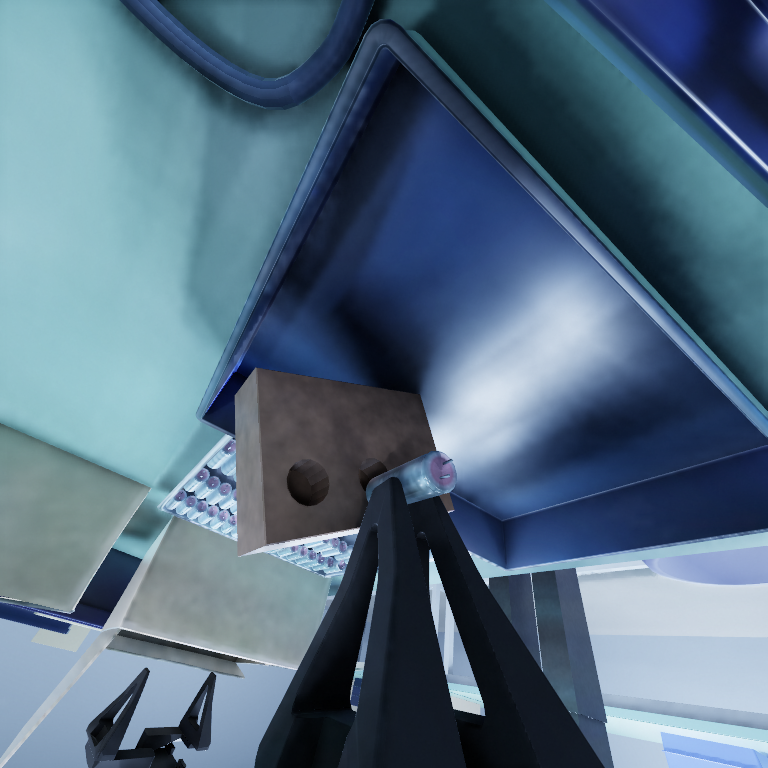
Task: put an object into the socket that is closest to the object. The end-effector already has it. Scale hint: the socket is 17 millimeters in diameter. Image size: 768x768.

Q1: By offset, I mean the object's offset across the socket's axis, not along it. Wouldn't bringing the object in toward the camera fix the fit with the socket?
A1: No
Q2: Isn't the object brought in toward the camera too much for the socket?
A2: Yes
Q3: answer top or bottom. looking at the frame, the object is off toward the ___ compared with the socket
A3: bottom
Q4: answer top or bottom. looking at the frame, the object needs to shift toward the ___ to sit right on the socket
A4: top
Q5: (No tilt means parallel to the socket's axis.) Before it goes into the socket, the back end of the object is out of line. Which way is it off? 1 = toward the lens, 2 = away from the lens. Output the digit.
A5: 1
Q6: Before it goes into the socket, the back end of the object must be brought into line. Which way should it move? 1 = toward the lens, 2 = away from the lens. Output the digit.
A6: 2
